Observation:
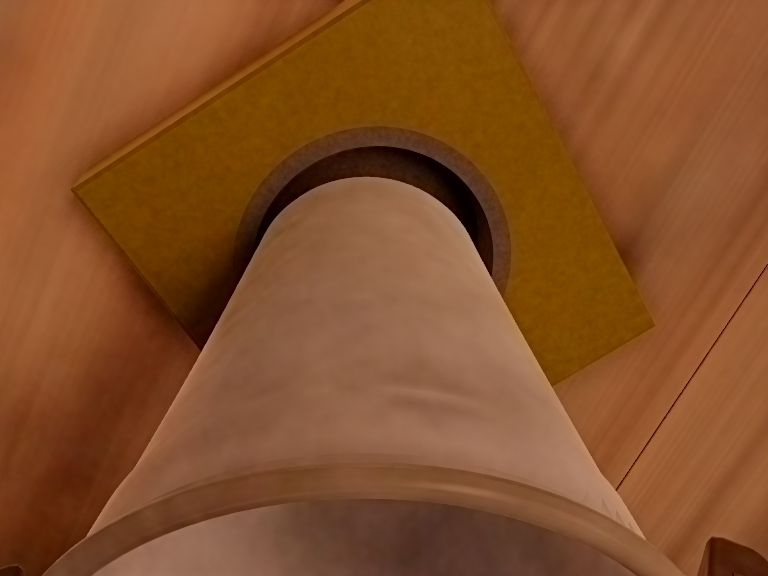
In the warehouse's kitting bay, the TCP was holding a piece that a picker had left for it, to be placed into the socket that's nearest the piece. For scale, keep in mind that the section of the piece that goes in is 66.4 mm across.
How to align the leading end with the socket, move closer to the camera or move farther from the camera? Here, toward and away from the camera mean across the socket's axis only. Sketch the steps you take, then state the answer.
Leading end at (367, 274), socket at (375, 266)
Gap along the axis ≈ 7.9 mm
Pushed straight in, it lands at (364, 264)
Its miss has a component of 5.1 px closer to the camera
Scale that way ≈ 3.22 px/mm
Offset = 5.1 / 3.22 = 1.6 mm
Final answer: farther
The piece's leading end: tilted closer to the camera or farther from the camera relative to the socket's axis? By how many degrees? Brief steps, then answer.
Leading end at (367, 274)
50 mm back along its center line: (366, 390)
If it were straight, that would be at (393, 354)
The difference has a component of 27.6 px farther from the camera
At about 3.88 px/mm, that's 27.6 / 3.88 = 7.1 mm
Its back end leans asin(7.1 / 50) = 8° that way, so its leading end points closer to the camera
Final answer: 8° closer
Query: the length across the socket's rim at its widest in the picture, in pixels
242
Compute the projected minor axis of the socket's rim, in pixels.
225
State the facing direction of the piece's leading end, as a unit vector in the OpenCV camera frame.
[-0.01, -0.54, 0.84]
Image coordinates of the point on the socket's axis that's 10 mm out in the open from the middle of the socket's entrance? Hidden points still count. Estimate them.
(379, 278)
